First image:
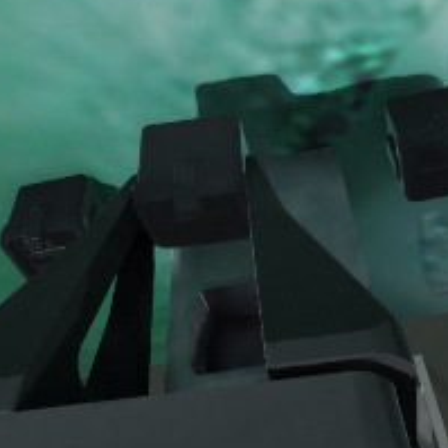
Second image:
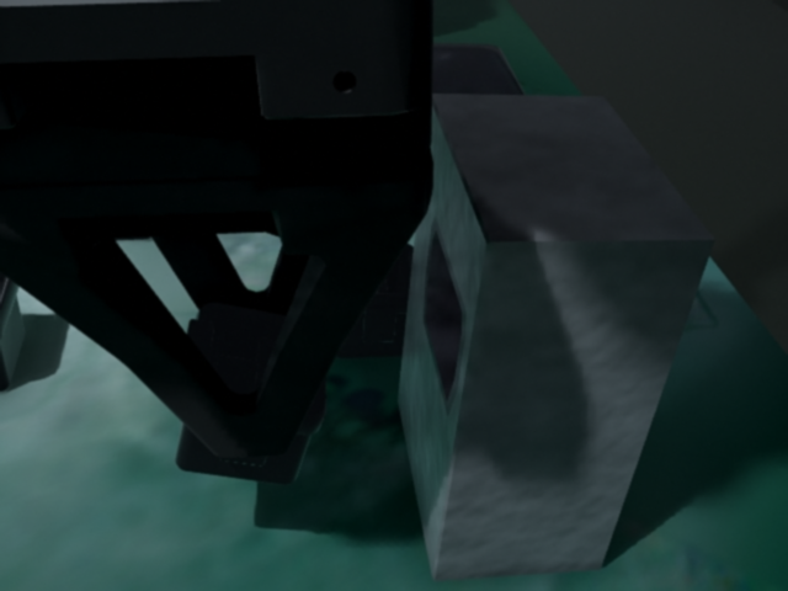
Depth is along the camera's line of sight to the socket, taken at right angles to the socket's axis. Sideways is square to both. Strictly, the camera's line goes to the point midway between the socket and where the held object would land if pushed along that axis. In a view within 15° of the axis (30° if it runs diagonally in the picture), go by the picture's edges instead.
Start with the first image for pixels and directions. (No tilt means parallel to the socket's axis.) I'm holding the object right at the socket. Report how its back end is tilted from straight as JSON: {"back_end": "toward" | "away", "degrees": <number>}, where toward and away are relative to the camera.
{"back_end": "toward", "degrees": 13}
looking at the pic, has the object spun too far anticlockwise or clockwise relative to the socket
clockwise
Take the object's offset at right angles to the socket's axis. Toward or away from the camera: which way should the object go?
Toward the camera
